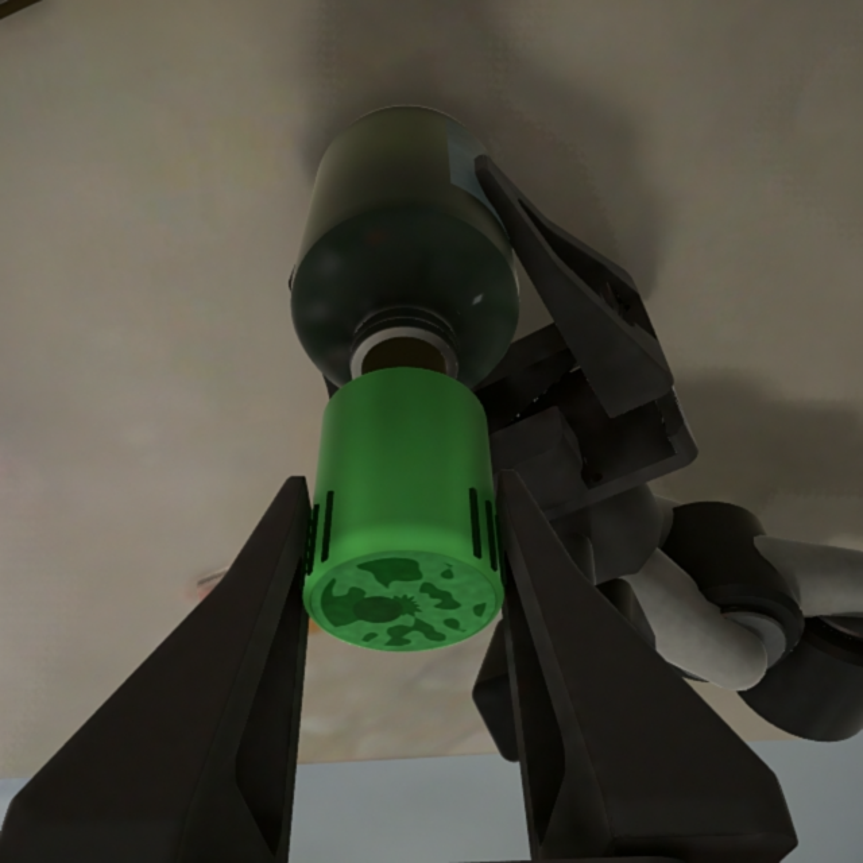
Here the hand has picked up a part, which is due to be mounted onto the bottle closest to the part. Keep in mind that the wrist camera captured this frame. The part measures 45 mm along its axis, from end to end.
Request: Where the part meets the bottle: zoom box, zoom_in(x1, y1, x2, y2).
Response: zoom_in(160, 220, 630, 690)
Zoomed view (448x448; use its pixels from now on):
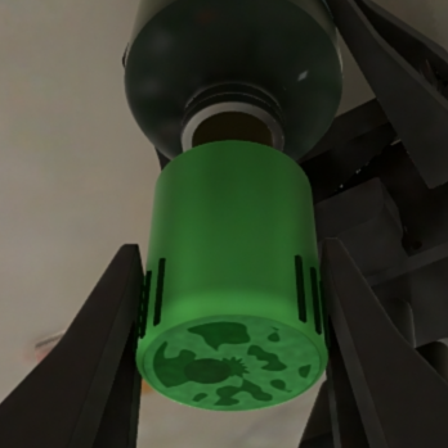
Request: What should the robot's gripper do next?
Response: Swing the part's tail end 5.1° towards the camera, pivoting on its leading end. Move the part 0.20 cm towards the camera. Then push it straight on.
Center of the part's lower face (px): (233, 198)
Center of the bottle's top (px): (232, 147)
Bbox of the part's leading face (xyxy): [153, 139, 311, 249]
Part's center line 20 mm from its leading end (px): (232, 264)
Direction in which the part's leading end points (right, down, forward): [-0.02, -0.72, 0.70]
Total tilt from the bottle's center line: 5.1°
